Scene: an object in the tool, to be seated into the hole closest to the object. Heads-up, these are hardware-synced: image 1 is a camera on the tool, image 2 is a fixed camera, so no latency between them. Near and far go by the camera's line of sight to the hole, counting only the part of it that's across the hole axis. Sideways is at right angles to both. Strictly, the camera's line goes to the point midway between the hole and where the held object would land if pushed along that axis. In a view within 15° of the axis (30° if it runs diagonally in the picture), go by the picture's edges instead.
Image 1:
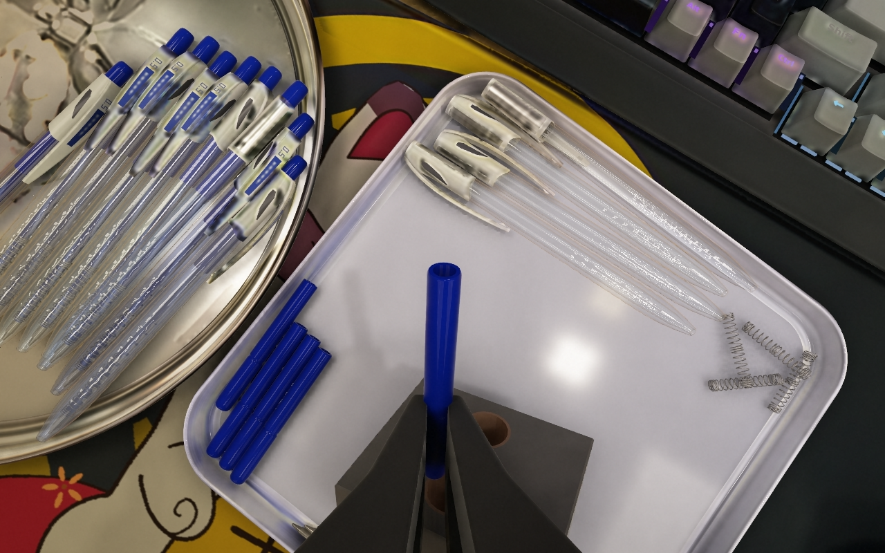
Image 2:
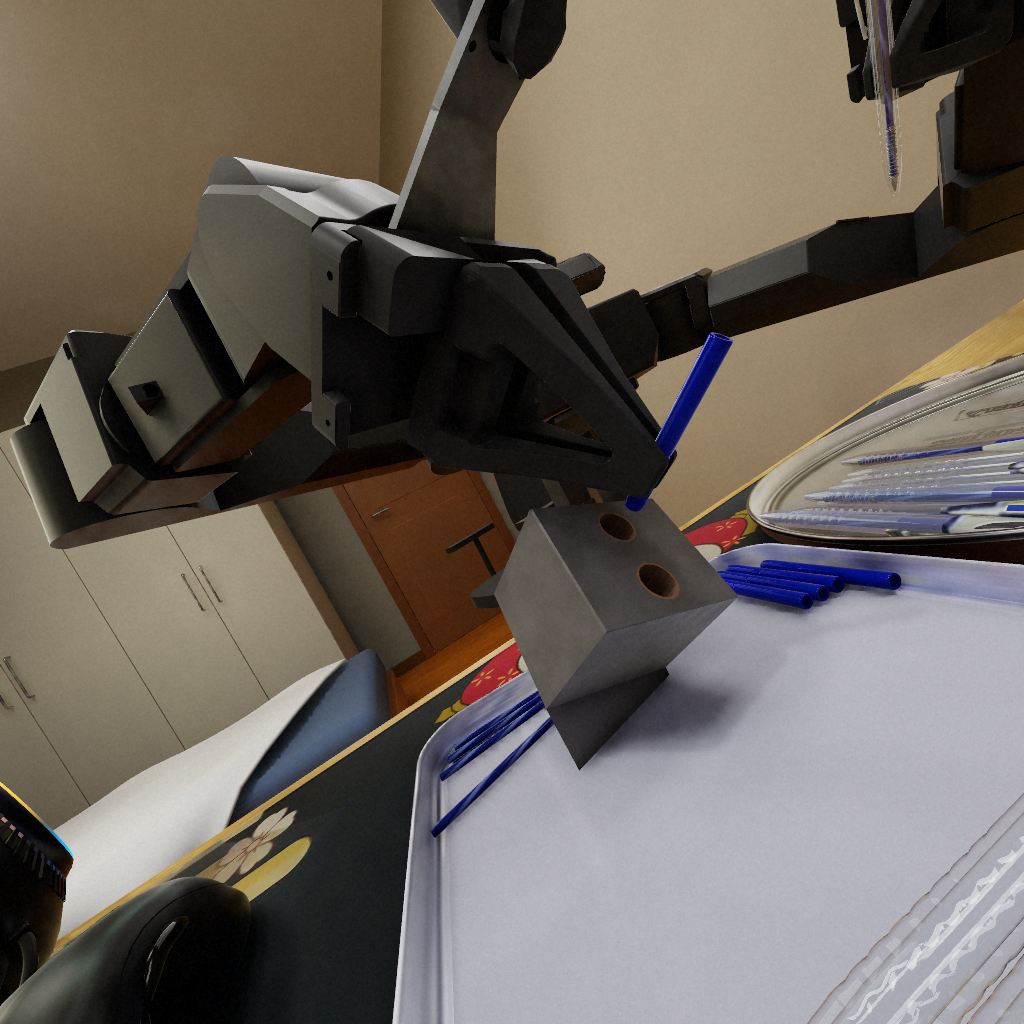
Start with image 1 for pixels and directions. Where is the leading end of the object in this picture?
(434, 471)
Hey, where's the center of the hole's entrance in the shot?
(451, 490)
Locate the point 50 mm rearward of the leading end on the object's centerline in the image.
(443, 298)
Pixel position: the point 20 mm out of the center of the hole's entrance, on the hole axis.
(456, 431)
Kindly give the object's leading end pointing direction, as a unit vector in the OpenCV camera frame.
[-0.04, 0.85, 0.53]
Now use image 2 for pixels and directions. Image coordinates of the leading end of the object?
(632, 507)
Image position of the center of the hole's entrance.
(617, 526)
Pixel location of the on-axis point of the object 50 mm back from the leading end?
(709, 360)
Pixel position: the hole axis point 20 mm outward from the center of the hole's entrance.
(645, 480)
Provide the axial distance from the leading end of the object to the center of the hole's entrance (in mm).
6.6 mm
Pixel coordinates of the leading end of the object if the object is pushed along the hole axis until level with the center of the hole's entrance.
(623, 521)
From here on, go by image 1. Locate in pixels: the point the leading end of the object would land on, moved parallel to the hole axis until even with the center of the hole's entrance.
(433, 489)
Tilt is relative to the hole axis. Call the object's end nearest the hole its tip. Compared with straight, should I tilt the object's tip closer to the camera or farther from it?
Closer to the camera.
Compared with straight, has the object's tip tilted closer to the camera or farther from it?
Farther from the camera.
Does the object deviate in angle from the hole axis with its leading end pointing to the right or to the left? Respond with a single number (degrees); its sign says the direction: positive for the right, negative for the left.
0
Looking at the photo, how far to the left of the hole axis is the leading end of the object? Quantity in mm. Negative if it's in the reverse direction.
4.4
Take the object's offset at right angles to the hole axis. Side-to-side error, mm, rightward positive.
-4.4 mm
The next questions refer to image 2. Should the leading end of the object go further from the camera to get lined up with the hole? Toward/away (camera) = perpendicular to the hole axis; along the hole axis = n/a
no
